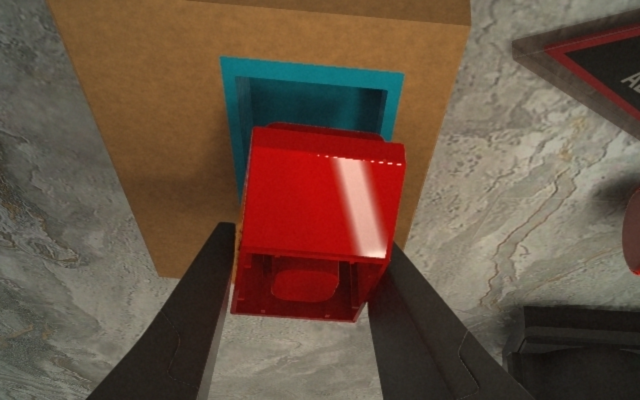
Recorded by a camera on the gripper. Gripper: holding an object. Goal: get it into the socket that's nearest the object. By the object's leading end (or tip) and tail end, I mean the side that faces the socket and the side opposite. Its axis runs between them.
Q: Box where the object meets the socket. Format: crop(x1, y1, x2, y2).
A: crop(150, 0, 530, 380)
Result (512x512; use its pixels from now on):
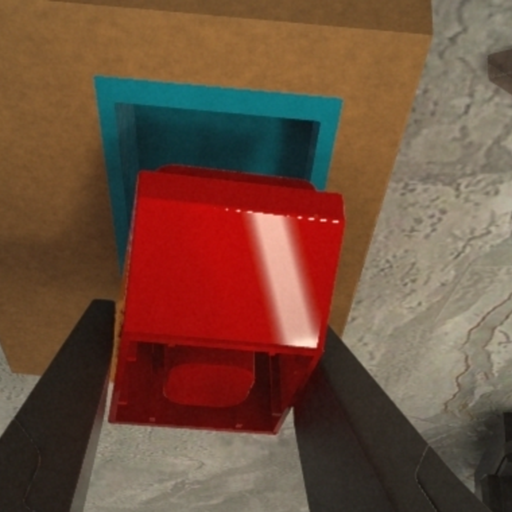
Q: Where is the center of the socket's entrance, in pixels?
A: (213, 230)
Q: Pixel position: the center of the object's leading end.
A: (208, 273)
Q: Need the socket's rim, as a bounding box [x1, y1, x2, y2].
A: [113, 101, 321, 322]
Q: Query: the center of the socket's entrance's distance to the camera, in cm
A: 16.4 cm
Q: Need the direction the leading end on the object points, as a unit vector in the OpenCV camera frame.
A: [-0.01, -0.82, 0.57]
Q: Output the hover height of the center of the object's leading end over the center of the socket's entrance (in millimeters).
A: 10
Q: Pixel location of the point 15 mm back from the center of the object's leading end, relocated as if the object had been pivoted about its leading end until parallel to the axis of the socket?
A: (199, 345)
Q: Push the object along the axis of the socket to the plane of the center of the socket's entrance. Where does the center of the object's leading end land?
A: (214, 231)
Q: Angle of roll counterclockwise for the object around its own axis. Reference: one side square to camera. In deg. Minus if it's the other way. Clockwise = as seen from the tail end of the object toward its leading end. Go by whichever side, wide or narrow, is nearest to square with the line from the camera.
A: -9
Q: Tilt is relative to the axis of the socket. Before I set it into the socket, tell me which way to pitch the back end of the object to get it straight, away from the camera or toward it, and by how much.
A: Away from the camera by 3°
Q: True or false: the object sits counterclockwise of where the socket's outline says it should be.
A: False.
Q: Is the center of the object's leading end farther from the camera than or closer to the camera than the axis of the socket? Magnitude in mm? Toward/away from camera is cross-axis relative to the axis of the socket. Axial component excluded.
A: 0 mm
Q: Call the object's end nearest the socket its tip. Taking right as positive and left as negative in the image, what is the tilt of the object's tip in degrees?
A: -6°
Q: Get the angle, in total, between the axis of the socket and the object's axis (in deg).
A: 6
